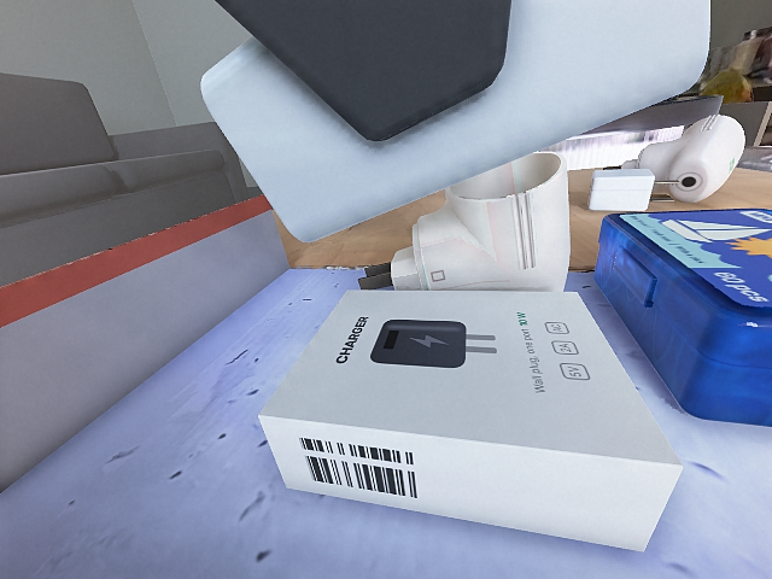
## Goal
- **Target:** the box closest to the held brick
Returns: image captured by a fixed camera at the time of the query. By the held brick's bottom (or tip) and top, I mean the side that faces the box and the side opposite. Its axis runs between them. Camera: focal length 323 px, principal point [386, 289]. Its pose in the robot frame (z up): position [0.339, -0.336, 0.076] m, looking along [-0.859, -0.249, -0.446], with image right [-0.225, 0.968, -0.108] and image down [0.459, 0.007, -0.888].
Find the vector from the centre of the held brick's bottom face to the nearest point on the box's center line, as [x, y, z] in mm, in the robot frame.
[-6.8, -3.3, 0.0]

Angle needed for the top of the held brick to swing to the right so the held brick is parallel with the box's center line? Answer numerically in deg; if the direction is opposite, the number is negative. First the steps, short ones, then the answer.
Bottom at [458, 154]
10 mm back along its center line: [436, 91]
If it were straight, that would be at [457, 84]
The difference has a component of 21.2 px to the left
At about 6.68 px/mm, that's 21.2 / 6.68 = 3.2 mm
Its top leans asin(3.2 / 10) = 19° that way, so its bottom points to the right
Final answer: +19

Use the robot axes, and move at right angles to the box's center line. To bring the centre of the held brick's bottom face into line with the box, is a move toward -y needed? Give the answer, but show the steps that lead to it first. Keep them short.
Move to the right ≈ -2.9 mm, along [-0.06, 1.00, 0.00]
Move away from the viewer ≈ 6.9 mm, along [-1.00, -0.06, 0.00]
y: -2.9 × 1.0 + 6.9 × -0.06 = -3.3 mm
Final answer: Yes

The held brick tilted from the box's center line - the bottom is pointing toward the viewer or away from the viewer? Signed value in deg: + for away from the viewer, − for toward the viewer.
+7

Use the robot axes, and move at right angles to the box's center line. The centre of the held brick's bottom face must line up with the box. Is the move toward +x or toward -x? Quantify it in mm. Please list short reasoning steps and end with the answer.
Move to the right ≈ -2.9 mm, along [-0.06, 1.00, 0.00]
Move away from the viewer ≈ 6.9 mm, along [-1.00, -0.06, 0.00]
x: -2.9 × -0.06 + 6.9 × -1.0 = -6.7 mm
Final answer: 6.7 mm -x

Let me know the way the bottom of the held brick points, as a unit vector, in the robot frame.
[-0.13, 0.31, -0.94]

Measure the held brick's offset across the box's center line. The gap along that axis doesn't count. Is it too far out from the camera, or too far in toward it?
Too far in toward the camera, 6.9 mm.

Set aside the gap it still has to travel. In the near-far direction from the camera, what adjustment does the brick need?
Move it farther from the camera.

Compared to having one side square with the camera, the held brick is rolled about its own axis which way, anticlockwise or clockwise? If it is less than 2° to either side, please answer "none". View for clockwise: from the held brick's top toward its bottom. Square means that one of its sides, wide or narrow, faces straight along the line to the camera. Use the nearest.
Clockwise
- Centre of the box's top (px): [446, 342]
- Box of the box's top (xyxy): [254, 289, 688, 469]
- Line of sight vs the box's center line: 54°
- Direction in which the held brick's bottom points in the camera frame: [0.43, 0.78, 0.46]
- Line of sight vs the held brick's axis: 78°
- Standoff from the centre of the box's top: 43.7 mm
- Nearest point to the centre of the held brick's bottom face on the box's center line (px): [441, 152]
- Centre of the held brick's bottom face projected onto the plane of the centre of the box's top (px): [459, 360]
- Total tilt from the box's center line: 20°
